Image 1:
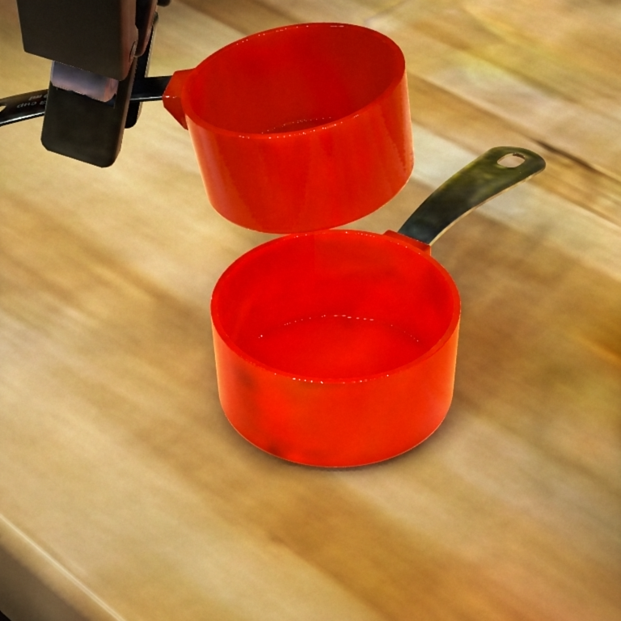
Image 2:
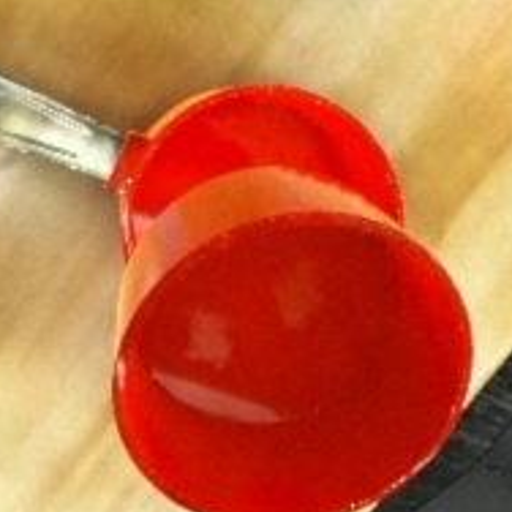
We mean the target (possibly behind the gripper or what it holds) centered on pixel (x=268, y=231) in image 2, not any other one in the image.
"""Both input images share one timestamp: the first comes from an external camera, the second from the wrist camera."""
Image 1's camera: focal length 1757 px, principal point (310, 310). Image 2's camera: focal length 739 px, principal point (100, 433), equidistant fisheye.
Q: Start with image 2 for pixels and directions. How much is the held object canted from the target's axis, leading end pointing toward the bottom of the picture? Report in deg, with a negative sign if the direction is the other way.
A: -9
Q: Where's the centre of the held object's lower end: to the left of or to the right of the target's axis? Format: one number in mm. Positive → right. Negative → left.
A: -8.1
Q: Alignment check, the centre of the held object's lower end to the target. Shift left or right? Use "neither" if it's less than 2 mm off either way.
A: Right
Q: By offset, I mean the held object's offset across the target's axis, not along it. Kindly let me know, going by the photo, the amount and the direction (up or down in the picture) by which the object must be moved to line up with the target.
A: Up, 8.5 mm
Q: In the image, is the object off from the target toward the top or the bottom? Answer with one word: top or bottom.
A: bottom
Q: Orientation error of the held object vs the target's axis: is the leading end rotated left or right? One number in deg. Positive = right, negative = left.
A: 0
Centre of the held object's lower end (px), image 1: (310, 177)
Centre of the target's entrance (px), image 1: (335, 301)
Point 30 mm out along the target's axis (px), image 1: (335, 217)
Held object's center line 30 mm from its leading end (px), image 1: (292, 84)
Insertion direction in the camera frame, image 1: [0.01, 0.78, 0.62]
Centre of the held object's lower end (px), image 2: (266, 307)
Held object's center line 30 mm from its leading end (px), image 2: (299, 385)
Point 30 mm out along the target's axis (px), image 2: (299, 259)
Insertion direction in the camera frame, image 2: [0.00, -0.45, 0.89]
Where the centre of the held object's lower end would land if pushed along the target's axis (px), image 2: (234, 263)
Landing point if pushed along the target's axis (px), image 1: (311, 281)
